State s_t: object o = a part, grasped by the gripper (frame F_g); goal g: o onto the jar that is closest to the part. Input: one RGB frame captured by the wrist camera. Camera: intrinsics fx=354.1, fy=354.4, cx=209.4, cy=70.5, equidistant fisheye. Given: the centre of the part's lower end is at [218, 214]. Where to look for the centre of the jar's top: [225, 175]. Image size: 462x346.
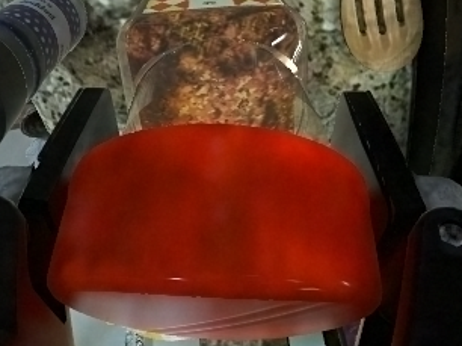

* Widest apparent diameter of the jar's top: 215 px
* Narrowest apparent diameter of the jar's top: 159 px
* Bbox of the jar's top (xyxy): [116, 79, 330, 240]
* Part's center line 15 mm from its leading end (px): [214, 288]
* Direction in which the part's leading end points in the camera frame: [0.06, -0.66, 0.75]
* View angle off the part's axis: 64°
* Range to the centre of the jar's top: 8.4 cm
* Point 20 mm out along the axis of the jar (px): [233, 245]
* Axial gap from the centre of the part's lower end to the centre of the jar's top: 14.9 mm
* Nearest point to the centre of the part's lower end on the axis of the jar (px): [230, 225]
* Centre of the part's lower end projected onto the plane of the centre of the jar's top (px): [214, 165]

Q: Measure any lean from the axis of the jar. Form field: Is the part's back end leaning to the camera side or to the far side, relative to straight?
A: The back end leans 14° to the far side.

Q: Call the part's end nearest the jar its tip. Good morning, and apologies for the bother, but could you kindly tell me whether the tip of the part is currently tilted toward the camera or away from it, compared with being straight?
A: Toward

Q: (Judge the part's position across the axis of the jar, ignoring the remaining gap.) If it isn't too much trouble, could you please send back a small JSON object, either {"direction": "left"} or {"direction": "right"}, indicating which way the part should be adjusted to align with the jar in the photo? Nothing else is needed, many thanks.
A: {"direction": "right"}

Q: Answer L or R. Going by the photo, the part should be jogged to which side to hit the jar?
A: R

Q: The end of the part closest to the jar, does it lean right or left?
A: It leans right.

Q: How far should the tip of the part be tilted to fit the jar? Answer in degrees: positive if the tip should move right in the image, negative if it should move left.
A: -7°

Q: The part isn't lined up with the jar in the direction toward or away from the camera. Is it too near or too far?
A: Too near
